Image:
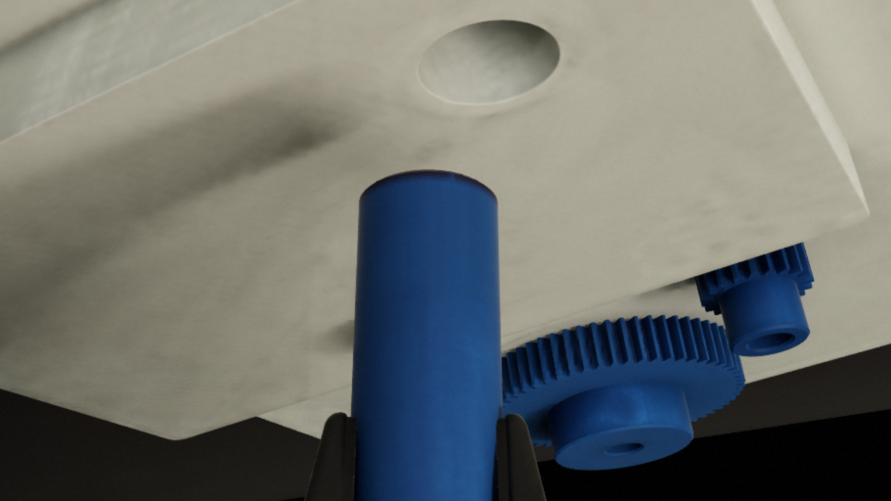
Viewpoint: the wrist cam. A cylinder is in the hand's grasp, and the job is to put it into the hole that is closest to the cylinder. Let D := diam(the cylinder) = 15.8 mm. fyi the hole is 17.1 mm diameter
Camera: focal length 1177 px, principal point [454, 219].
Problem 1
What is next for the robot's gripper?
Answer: Tilt the cylinder's back end 6.9° to the right, pivoting on its leading end. Move the cylinder 9 mm to the right and 1 mm away from the viewer. Then push it straight in.
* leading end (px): [428, 201]
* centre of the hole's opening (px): [489, 65]
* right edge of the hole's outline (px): [559, 54]
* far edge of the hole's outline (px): [492, 103]
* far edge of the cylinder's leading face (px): [435, 232]
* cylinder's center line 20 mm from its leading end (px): [427, 367]
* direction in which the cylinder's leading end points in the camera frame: [0.00, -0.89, 0.46]
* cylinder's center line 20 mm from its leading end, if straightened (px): [449, 365]
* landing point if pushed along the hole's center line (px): [411, 72]
